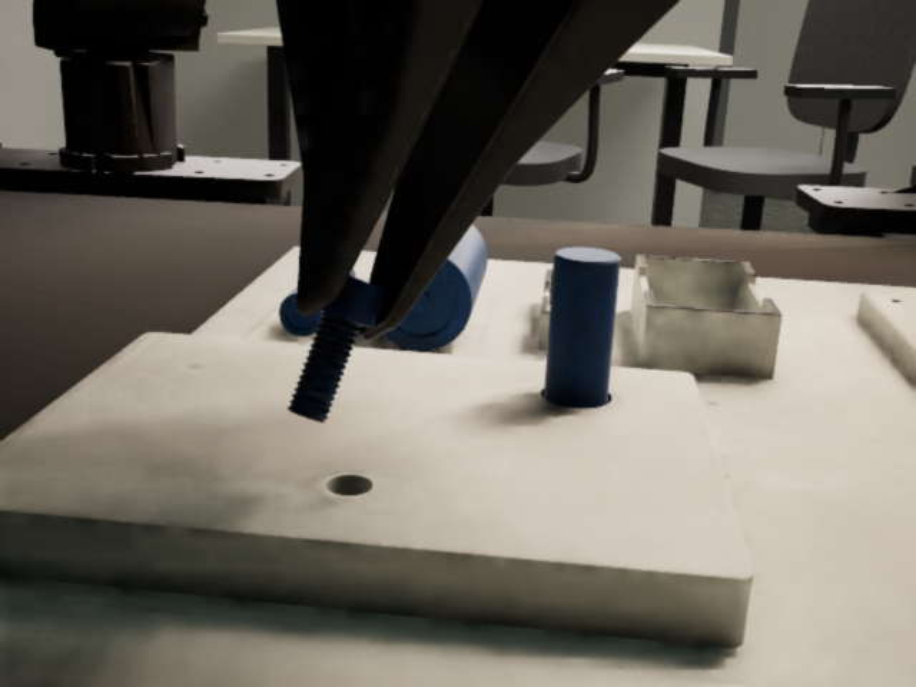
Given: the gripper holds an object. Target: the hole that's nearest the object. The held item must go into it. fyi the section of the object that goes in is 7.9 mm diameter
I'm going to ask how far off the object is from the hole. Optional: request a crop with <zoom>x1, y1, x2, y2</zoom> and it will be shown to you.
<zoom>150, 270, 470, 590</zoom>
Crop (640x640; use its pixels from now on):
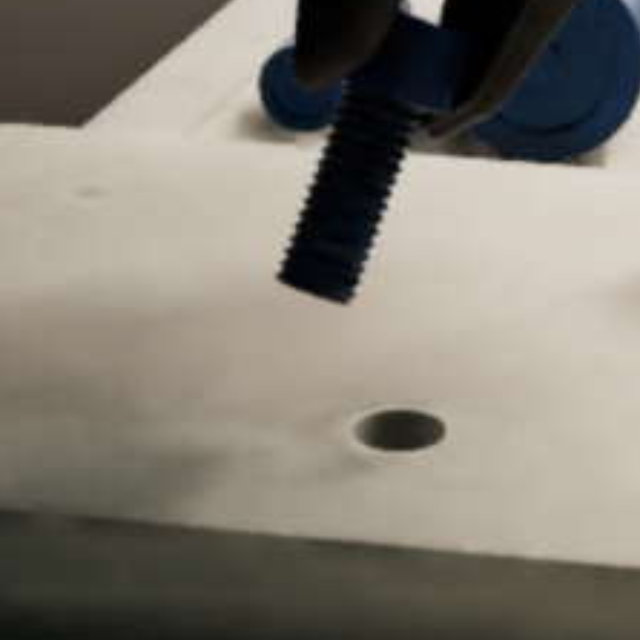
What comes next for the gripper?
Tilt the object's upper end 20° to the left and 16° nearer to the camera, pivoting on its lower end. Move the object 8.2 mm to the right. Then push it straight in.
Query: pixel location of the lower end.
x=313, y=291
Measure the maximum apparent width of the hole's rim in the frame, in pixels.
92 px
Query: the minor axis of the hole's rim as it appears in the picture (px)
40 px
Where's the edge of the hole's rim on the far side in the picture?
x=398, y=409
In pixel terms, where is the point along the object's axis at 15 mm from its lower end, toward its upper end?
x=367, y=143
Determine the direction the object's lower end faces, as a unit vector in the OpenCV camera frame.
[-0.34, 0.94, 0.00]
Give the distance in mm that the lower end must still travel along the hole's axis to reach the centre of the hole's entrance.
14.5 mm
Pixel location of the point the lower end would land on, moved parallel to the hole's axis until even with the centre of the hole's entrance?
x=314, y=429
